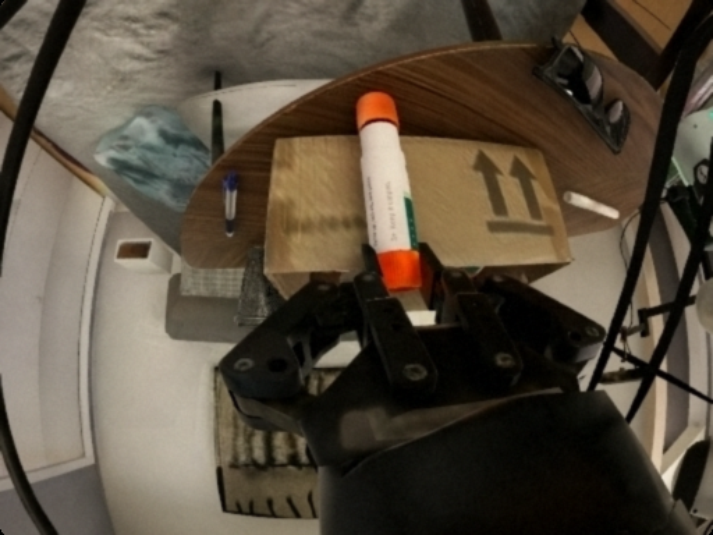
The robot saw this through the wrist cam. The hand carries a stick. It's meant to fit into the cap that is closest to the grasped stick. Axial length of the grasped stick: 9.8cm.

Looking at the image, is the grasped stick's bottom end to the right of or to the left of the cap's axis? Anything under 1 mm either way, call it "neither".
neither
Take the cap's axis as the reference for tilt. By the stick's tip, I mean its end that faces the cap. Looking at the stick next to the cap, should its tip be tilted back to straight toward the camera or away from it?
Its tip should be tilted back away from the camera.
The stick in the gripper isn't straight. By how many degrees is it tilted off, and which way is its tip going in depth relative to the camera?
6°, tip toward the camera
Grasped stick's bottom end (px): (378, 133)
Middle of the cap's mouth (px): (378, 131)
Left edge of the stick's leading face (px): (360, 135)
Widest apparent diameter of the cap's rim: 38 px
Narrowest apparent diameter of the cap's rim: 24 px
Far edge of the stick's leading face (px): (380, 142)
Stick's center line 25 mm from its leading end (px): (383, 166)
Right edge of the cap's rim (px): (397, 129)
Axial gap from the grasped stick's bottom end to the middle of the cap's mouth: 1.9 mm
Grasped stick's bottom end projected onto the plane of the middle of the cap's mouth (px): (378, 130)
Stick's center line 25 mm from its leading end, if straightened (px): (382, 164)
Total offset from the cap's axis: 0.2 mm
